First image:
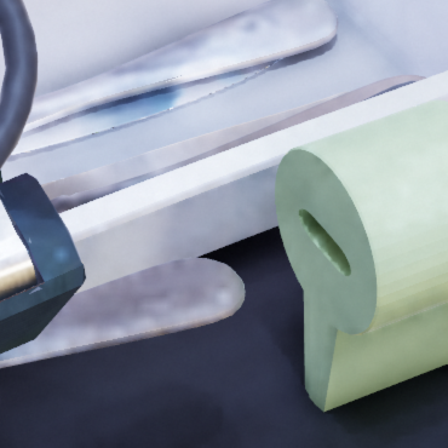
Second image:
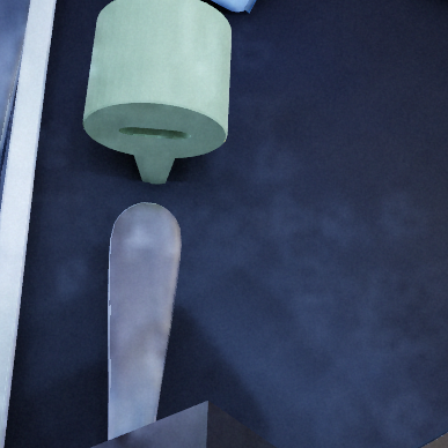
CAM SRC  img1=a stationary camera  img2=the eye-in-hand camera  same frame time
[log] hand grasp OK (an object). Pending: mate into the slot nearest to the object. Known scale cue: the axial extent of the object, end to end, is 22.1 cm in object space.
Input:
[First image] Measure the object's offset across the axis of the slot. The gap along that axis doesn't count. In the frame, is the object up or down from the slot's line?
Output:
It's down from the line in the frame.
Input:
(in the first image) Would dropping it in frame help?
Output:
No
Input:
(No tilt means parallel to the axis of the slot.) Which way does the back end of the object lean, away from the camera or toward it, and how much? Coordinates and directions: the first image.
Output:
Toward the camera, 5 degrees.
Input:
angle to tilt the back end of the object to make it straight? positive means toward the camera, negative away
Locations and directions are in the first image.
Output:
-5°
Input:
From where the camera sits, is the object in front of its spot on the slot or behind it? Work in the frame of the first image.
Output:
behind
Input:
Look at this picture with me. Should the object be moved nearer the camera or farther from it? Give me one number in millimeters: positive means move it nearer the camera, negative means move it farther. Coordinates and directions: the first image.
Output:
+1.1 mm
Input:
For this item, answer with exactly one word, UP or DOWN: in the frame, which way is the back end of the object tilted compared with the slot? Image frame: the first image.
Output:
UP
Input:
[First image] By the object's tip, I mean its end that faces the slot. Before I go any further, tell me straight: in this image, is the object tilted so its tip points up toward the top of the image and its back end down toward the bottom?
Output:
No
